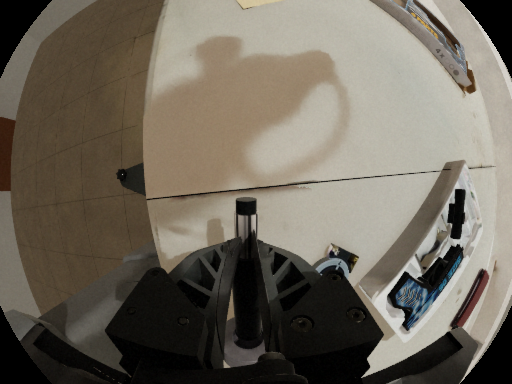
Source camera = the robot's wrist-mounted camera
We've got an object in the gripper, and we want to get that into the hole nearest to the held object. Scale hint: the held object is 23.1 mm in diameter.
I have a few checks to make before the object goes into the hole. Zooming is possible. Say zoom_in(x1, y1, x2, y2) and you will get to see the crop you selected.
zoom_in(180, 234, 330, 384)
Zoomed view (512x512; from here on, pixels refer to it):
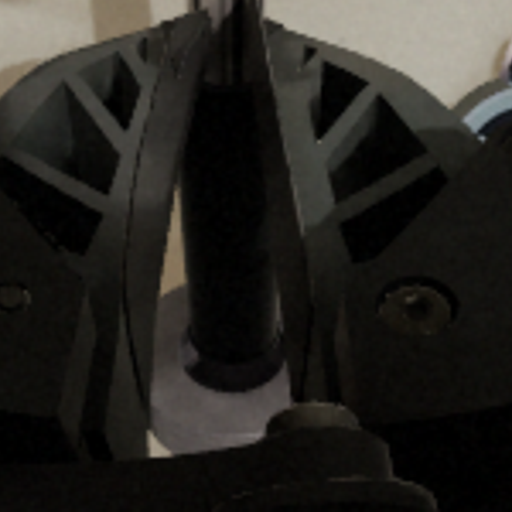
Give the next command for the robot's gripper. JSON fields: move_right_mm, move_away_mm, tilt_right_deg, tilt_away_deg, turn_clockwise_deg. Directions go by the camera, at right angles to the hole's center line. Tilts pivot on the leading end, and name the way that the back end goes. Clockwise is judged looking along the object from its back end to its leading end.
{"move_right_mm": -0.7, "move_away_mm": -0.8, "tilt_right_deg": -1, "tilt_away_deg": -5, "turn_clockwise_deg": 0}
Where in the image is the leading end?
(234, 331)
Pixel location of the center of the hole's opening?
(232, 349)
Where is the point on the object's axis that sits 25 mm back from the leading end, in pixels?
(232, 268)
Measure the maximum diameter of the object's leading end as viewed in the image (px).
92 px
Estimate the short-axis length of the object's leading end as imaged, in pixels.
66 px
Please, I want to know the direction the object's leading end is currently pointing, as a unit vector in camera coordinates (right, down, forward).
[0.00, 0.98, 0.18]
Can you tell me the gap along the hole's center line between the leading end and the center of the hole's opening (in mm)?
8.0 mm
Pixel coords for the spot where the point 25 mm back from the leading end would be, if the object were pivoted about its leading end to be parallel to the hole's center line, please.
(231, 275)
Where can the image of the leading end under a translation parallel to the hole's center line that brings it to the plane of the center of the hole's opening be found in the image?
(234, 346)
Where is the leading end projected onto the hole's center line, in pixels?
(231, 334)
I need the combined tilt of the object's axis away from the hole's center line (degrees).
5°
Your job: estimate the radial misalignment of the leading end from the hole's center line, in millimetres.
1.0 mm
